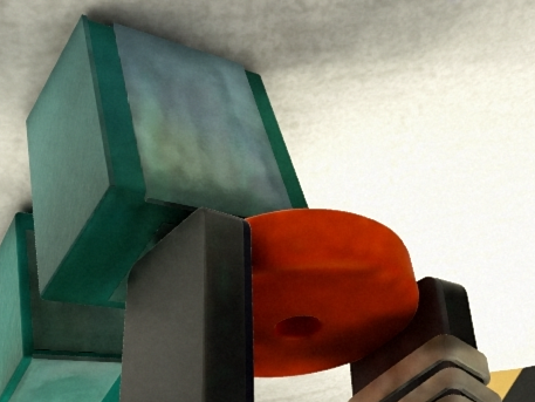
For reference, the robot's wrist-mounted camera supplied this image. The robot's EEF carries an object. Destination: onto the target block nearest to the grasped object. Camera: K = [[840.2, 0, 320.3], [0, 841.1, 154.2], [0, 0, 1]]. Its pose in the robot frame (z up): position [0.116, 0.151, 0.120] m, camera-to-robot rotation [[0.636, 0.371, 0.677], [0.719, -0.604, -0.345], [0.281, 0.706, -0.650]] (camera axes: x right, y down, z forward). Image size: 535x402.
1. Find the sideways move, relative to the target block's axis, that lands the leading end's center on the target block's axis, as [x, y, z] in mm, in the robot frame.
[-9.9, -11.5, 0.0]
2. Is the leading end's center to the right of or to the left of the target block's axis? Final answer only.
right
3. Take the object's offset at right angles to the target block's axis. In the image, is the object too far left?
No
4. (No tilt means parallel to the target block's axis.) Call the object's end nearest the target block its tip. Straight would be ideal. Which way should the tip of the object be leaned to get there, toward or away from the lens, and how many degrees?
Away from the lens, 4.0°
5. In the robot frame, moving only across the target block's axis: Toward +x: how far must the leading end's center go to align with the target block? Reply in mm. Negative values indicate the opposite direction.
-9.9
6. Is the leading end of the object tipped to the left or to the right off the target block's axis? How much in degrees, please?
8.3° right
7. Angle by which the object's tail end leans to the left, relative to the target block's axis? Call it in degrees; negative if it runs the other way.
8.3
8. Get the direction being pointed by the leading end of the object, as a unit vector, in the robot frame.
[0.03, 0.16, -0.99]
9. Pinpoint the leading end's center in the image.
(289, 272)
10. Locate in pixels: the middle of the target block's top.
(184, 267)
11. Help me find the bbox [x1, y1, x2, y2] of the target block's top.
[40, 189, 320, 327]
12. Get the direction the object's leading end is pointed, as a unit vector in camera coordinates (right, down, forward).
[-0.15, -0.78, 0.61]
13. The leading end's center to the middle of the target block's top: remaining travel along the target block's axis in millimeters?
5.5 mm
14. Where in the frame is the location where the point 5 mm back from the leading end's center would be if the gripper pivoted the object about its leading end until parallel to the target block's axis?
(298, 299)
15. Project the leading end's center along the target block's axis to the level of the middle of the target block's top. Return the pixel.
(280, 244)
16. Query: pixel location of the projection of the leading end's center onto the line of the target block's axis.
(190, 297)
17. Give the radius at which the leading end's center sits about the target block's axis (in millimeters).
15.1
